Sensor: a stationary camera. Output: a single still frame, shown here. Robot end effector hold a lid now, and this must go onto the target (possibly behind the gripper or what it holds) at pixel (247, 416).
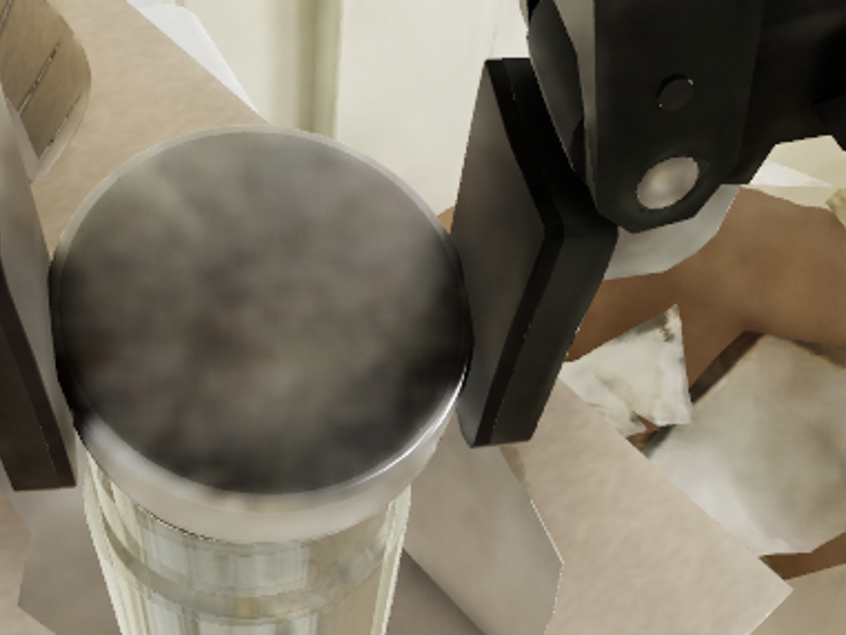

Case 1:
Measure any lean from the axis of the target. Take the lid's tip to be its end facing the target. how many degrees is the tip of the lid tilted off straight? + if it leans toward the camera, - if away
-15°

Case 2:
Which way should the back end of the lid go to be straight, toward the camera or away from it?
Away from the camera, by 15°.

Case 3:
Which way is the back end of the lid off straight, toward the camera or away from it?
Toward the camera, by 15°.

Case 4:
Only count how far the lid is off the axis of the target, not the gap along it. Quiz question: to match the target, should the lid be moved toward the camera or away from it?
Toward it

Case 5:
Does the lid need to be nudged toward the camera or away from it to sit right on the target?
Toward it

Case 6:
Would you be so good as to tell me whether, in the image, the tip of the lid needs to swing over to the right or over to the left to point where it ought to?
It needs to swing 2° over to the right.

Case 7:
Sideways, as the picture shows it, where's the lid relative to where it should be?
Too far right

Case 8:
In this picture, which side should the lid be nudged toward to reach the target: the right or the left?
It should be nudged toward the left.

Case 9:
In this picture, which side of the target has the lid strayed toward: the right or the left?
It has strayed toward the right.
